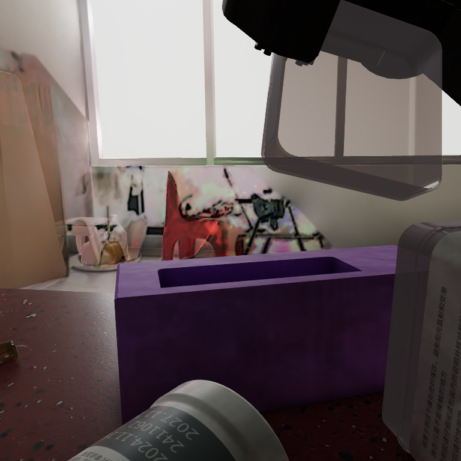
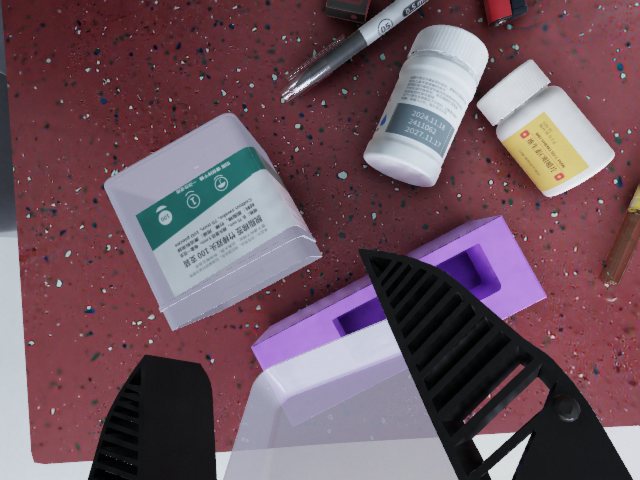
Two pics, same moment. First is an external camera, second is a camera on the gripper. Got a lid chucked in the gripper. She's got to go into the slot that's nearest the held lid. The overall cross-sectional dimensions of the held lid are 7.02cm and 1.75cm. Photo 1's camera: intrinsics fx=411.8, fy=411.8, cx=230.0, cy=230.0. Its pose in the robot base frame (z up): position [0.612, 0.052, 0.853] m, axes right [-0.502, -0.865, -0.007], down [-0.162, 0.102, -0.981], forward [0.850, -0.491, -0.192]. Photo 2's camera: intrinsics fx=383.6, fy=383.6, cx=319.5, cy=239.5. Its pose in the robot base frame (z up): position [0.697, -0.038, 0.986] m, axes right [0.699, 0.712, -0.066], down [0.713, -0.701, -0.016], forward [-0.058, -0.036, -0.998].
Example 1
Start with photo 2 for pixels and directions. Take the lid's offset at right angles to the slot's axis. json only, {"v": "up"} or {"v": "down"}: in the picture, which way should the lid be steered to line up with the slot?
{"v": "up"}

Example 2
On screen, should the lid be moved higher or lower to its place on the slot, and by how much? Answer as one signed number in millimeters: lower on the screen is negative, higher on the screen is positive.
+14.8 mm
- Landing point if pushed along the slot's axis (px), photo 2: (344, 335)
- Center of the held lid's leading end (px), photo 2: (344, 356)
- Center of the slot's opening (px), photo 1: (257, 270)

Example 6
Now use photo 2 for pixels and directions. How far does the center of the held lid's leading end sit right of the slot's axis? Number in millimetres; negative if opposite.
-32.8
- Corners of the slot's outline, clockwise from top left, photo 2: (331, 320), (479, 242), (504, 288), (355, 364)

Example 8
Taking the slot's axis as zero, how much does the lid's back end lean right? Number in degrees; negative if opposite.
-1

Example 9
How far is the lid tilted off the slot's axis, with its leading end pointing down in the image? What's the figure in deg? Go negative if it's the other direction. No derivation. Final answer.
-26

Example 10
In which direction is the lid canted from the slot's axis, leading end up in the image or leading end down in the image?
Up
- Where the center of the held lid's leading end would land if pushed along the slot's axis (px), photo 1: (345, 265)
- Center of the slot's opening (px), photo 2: (416, 304)
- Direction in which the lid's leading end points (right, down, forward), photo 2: [0.08, -0.43, 0.90]
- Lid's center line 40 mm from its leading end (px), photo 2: (341, 455)
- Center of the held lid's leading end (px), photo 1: (349, 182)
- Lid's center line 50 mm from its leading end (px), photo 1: (356, 69)
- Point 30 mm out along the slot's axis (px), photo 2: (431, 316)
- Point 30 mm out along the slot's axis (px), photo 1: (258, 192)

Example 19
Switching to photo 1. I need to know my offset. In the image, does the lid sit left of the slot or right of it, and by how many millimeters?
Right of it, 33.8 mm

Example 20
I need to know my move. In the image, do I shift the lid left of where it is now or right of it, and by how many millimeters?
Left of it, 33.8 mm

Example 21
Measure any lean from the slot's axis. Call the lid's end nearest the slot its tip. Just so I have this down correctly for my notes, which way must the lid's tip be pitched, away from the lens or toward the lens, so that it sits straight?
Away
